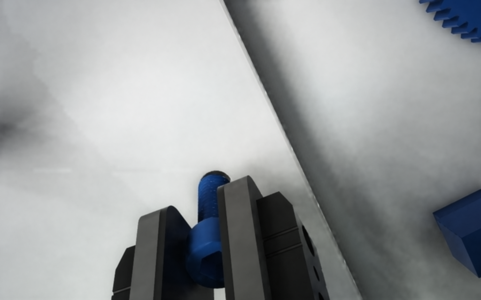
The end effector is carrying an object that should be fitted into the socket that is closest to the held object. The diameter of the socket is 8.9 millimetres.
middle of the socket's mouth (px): [216, 187]
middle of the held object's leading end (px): [214, 187]
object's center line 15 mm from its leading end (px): [216, 225]
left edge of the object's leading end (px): [197, 187]
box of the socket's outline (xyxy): [199, 170, 232, 203]
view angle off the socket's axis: 14°
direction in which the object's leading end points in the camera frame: [-0.06, -0.51, 0.86]

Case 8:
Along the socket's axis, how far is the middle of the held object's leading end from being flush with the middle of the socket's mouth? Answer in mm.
Hard to tell when looking along the axis: about 2 to 18 mm. A side view would settle it.
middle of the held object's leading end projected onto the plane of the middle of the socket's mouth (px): [214, 176]
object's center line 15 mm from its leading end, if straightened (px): [215, 203]
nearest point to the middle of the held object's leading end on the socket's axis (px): [216, 199]

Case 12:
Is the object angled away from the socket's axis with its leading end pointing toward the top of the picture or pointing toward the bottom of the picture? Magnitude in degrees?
21° up

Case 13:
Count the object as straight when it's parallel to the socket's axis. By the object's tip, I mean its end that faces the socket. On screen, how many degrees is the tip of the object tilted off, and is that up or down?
21°, up

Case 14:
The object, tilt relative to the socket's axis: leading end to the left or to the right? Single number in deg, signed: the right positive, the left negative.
0

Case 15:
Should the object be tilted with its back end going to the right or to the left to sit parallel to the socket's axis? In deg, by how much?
0°

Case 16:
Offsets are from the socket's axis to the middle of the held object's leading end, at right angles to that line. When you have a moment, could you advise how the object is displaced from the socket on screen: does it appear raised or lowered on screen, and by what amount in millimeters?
Raised, 3.1 mm
